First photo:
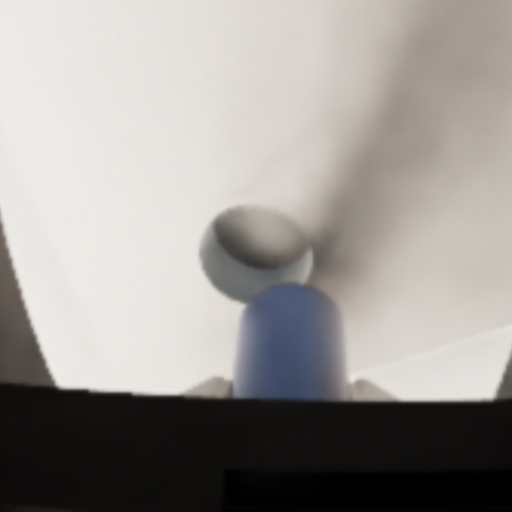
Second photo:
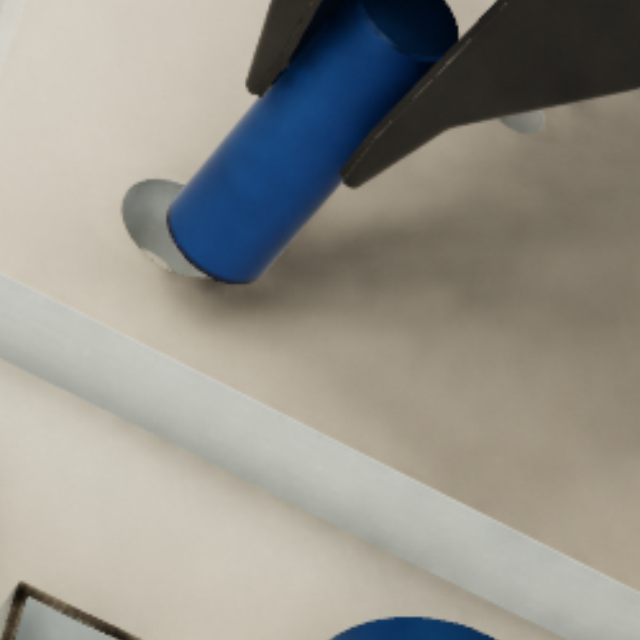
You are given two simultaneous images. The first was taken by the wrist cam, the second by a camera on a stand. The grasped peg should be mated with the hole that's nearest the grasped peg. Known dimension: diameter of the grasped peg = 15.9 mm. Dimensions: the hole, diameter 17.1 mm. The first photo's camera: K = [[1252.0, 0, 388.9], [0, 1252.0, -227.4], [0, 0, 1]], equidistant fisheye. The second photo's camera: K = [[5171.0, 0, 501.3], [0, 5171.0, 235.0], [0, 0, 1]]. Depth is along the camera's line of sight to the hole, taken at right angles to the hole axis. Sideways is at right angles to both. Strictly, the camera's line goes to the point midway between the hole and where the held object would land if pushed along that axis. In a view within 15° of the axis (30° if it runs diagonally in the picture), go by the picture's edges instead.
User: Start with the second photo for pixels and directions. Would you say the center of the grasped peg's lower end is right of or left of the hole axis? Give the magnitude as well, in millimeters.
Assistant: Right, 5.1 mm

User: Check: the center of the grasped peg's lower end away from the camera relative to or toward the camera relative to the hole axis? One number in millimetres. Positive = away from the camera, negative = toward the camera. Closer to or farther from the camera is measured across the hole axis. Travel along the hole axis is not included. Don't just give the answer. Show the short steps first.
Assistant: The second photo: leading end at (215, 239), hole at (179, 227)
The first photo: leading end at (292, 329), hole at (255, 255)
Let g be the gap along the axis, d the offset away from the second photo's camera, and s the offset to the right in the second photo
s ≈ 5.1 mm
In the second photo it looks 1.5 mm out along the axis: 0.76 g + 0.65 d = 1.5
In the first photo it looks 9.4 mm out along the axis: 0.41 g - 0.84 d - 0.35 s = 9.4
Solving: g = 9.4 mm, d = -8.7 mm
=> -8.7
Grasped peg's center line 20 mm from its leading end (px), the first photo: (290, 392)
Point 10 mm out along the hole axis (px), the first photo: (248, 282)
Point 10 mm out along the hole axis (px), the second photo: (211, 181)
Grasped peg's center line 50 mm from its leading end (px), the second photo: (408, 12)
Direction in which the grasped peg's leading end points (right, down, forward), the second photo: [-0.53, 0.59, 0.61]
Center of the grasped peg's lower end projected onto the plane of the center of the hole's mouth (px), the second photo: (185, 282)
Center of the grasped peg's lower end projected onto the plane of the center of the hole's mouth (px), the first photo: (296, 303)

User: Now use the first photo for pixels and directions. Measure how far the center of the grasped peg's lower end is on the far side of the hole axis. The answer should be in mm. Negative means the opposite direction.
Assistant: 6.5
